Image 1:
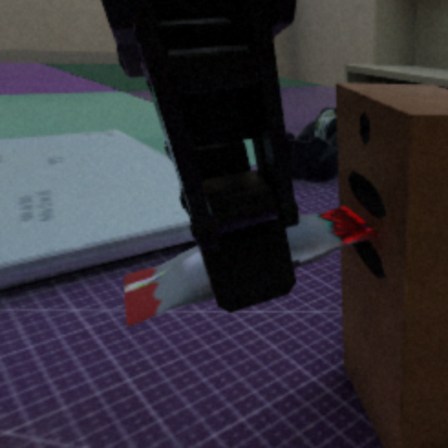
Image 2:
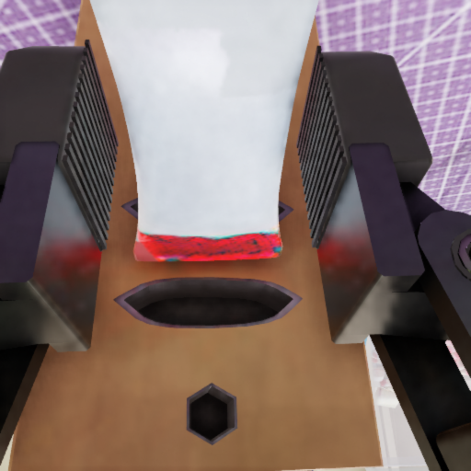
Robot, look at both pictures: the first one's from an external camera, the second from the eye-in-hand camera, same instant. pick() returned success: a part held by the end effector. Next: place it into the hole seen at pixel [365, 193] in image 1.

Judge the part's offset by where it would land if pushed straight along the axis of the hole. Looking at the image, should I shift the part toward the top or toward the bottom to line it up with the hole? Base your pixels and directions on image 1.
Shift it toward the top of the image.
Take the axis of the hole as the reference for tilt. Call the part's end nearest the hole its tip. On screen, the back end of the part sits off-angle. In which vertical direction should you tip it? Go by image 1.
Up
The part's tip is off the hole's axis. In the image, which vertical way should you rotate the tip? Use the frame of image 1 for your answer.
Down
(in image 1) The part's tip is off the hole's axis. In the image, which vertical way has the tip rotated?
Up
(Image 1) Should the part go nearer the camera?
Yes
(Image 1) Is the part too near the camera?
No
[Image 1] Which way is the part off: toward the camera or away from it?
Away from the camera, 2.6 mm.
